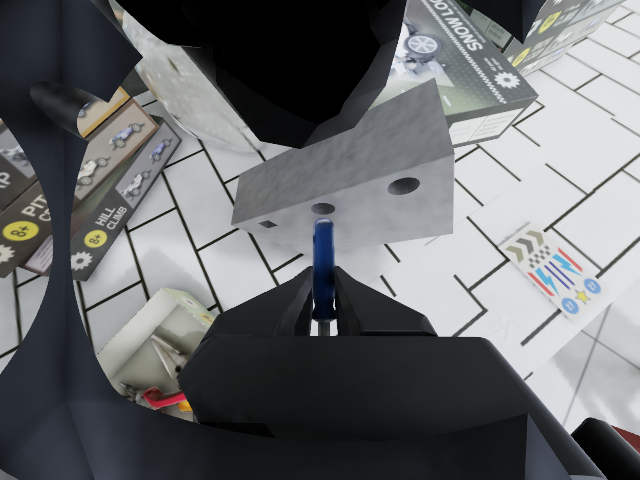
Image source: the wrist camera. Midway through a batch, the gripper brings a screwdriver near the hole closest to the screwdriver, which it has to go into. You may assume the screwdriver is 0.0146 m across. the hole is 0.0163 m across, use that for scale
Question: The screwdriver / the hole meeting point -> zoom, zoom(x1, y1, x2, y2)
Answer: zoom(260, 170, 400, 310)
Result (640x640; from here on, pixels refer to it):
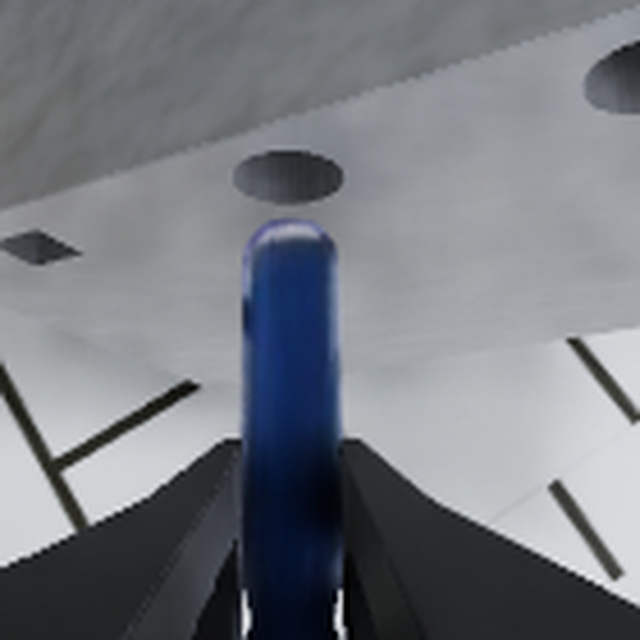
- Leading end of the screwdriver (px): (290, 228)
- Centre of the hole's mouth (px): (288, 178)
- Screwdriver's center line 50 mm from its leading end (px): (291, 565)
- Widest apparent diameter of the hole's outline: 112 px
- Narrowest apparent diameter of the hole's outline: 54 px
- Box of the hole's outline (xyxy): [232, 150, 343, 204]
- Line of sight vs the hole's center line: 62°
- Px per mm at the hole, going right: 7.0
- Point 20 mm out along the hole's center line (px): (286, 309)
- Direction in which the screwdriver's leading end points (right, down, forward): [0.00, -0.92, 0.40]
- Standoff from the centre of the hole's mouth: 4 mm
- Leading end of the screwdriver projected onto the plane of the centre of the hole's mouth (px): (290, 207)
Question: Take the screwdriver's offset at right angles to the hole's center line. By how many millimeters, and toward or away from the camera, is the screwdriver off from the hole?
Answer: 9 mm away from the camera.
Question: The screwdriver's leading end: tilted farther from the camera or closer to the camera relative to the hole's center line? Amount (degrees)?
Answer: Farther, 4°
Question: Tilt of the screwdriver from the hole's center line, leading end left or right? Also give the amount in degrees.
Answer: Left, 1°
